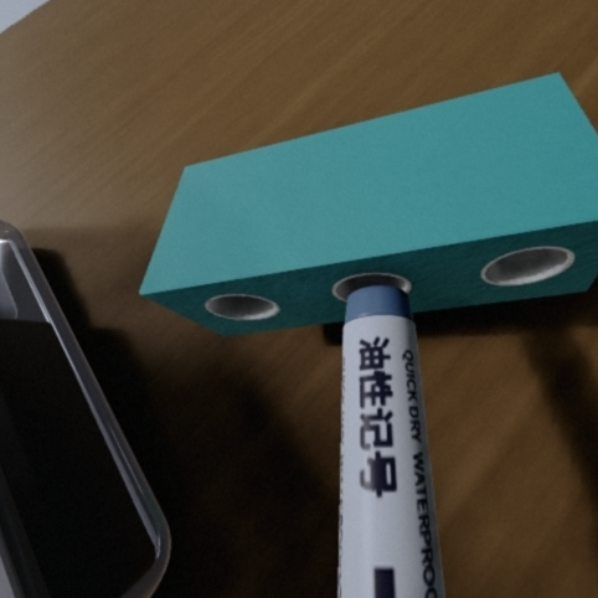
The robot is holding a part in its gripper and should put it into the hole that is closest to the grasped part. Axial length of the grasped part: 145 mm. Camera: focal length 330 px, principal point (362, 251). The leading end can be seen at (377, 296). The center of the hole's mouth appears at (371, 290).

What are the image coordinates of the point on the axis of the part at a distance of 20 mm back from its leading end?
(381, 379)
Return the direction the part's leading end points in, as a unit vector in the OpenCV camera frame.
[-0.02, -0.84, 0.54]
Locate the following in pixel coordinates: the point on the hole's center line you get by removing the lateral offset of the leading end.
(372, 302)
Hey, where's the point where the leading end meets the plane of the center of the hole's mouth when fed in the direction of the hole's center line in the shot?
(376, 283)
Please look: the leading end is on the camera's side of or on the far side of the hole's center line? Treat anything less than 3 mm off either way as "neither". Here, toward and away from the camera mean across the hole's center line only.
camera's side
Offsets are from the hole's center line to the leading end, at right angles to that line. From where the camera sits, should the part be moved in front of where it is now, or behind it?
behind
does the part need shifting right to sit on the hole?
no
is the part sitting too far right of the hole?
yes
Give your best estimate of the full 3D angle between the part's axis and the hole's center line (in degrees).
1
